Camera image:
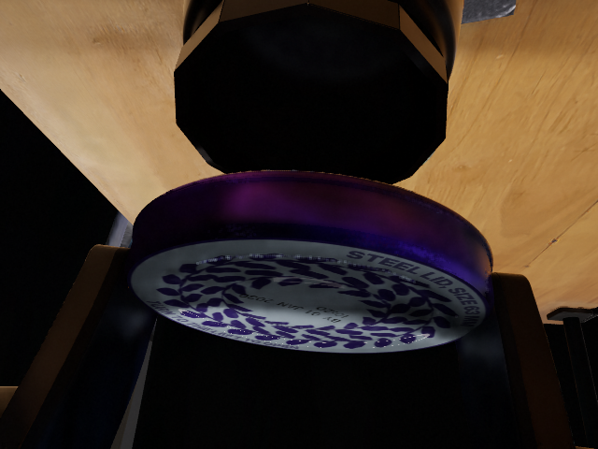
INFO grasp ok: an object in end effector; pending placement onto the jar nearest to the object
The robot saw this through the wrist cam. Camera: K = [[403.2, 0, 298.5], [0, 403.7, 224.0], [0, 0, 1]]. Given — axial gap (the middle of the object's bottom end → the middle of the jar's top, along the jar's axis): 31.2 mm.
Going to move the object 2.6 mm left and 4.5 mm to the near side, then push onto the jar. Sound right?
Yes. It's already straight, so go ahead.
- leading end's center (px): [308, 269]
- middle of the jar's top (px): [308, 131]
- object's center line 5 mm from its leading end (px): [305, 293]
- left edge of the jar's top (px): [175, 120]
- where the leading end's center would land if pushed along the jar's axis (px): [318, 145]
